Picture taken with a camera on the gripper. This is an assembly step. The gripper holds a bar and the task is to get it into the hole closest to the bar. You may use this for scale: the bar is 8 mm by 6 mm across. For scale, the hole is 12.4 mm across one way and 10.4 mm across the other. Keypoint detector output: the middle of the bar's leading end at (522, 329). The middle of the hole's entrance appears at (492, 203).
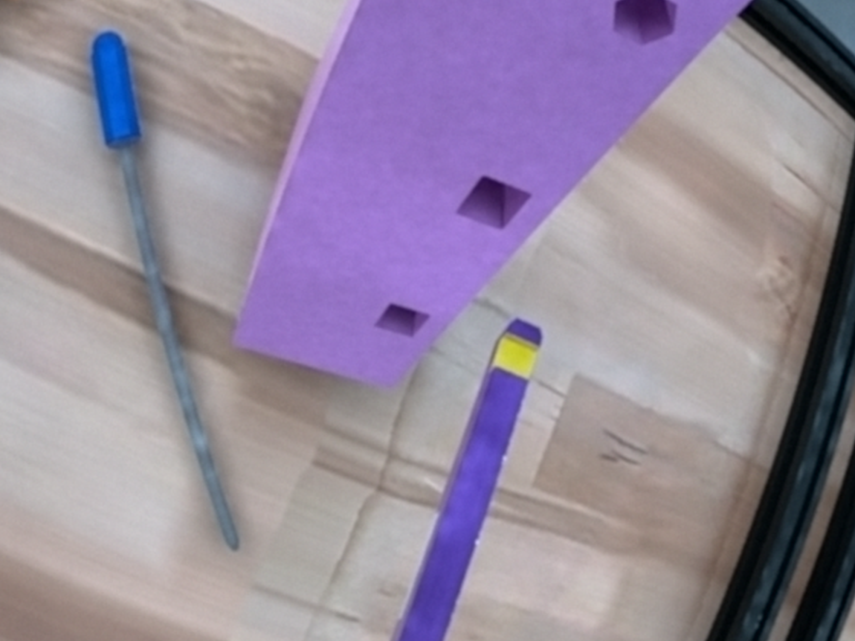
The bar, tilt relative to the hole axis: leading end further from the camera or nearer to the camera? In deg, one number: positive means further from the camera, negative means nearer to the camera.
-1

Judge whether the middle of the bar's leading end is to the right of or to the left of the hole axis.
Right

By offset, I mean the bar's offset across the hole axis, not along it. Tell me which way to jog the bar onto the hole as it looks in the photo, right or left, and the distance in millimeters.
Left, 6 millimeters

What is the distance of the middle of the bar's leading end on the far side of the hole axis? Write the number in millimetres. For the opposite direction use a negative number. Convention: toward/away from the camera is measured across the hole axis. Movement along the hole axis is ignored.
+1

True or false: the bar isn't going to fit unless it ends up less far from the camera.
True

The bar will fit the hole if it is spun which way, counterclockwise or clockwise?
clockwise

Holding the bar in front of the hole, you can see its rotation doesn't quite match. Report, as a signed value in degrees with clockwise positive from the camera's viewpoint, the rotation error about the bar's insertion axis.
-9 degrees

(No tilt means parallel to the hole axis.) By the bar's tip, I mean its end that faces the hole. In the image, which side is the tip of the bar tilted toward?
Right

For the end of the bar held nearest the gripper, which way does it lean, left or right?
left

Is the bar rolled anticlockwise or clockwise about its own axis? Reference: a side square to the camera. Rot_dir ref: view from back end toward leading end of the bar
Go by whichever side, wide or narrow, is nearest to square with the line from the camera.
Clockwise
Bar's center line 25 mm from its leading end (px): (476, 466)
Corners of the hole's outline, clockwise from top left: (482, 174), (533, 194), (502, 230), (454, 213)
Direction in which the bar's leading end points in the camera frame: [0.31, -0.85, 0.43]
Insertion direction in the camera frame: [0.08, -0.88, 0.47]
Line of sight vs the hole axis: 48 deg
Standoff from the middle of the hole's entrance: 27 mm
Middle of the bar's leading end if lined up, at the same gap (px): (483, 324)
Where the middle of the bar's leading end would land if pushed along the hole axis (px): (527, 208)
